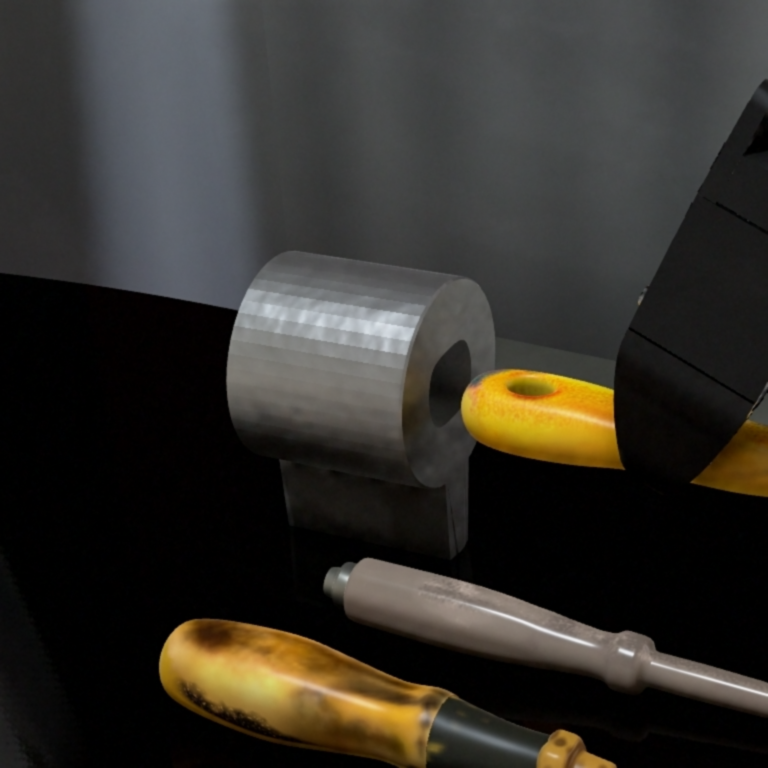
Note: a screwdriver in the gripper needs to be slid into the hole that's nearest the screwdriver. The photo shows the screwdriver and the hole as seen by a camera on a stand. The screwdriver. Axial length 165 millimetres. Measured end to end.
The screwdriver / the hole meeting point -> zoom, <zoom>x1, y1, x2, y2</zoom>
<zoom>350, 190, 740, 580</zoom>
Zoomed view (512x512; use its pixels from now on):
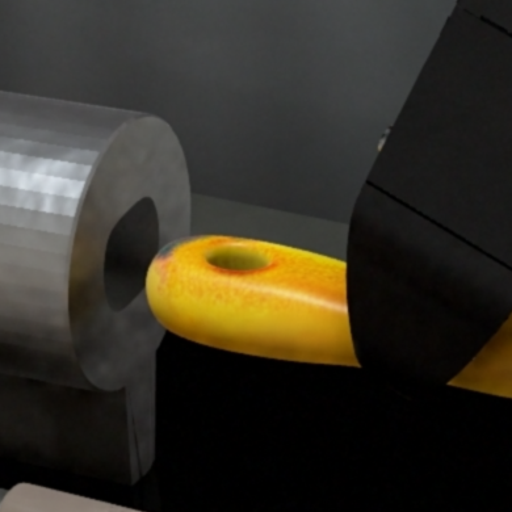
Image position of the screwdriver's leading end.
(148, 276)
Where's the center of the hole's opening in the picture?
(131, 254)
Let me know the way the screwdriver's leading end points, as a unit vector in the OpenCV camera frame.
[-0.88, -0.17, 0.45]
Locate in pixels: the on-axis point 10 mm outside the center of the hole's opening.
(186, 263)
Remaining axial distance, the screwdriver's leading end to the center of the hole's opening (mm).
6.8 mm
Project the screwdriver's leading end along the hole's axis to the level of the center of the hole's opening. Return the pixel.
(111, 269)
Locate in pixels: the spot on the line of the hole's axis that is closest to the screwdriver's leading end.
(169, 260)
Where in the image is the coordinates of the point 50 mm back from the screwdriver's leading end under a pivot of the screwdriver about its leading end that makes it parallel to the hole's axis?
(438, 328)
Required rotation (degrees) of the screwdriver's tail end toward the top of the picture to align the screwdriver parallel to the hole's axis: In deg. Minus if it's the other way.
1
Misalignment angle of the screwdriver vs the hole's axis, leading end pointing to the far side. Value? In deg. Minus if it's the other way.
0
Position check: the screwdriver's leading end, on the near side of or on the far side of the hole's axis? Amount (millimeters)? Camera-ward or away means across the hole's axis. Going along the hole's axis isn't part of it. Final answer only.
near side, 7.1 mm
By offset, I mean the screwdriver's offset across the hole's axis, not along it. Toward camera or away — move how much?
7.1 mm away from the camera.
